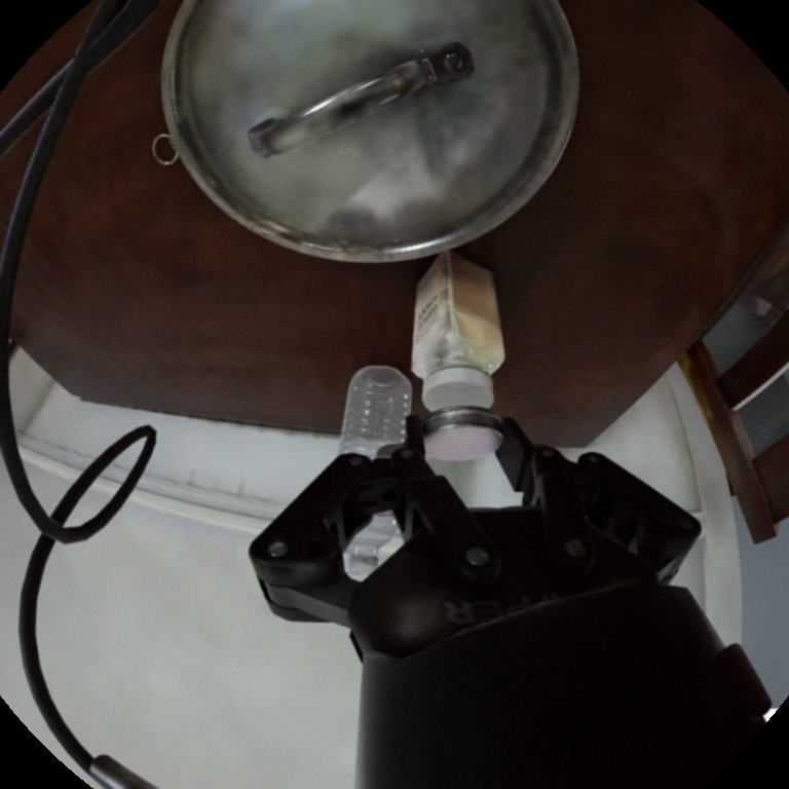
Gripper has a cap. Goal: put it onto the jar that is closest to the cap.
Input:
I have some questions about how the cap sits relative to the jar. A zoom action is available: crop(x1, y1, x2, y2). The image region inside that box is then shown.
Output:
crop(380, 360, 510, 490)
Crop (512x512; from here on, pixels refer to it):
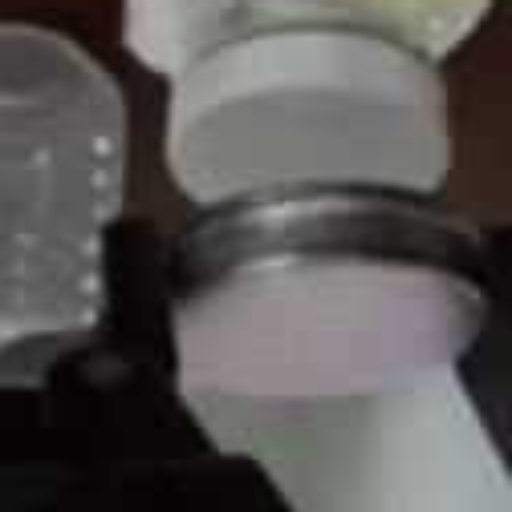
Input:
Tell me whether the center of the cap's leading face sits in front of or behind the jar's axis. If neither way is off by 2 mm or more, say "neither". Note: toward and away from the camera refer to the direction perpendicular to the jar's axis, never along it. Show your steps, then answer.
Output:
Leading end at (314, 263), jar at (309, 163)
Gap along the axis ≈ 17.4 mm
Pushed straight on, it lands at (313, 147)
Its miss has a component of 16.3 px toward the viewer
Scale that way ≈ 3.75 px/mm
Offset = 16.3 / 3.75 = 4.3 mm
Answer: In front
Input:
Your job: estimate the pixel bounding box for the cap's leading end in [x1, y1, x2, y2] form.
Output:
[140, 179, 486, 330]
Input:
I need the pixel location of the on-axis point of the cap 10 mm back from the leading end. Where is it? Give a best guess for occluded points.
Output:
(318, 335)
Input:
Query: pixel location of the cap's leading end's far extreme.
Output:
(314, 331)
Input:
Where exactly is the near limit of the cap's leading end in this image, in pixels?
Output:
(313, 178)
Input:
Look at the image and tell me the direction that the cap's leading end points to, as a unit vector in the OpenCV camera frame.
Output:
[0.03, -0.85, 0.52]
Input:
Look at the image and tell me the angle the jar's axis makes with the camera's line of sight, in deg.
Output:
60°
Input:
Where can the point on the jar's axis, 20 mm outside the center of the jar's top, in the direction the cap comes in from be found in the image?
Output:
(310, 296)
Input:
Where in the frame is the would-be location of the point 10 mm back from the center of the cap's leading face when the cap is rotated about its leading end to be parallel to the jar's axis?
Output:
(314, 335)
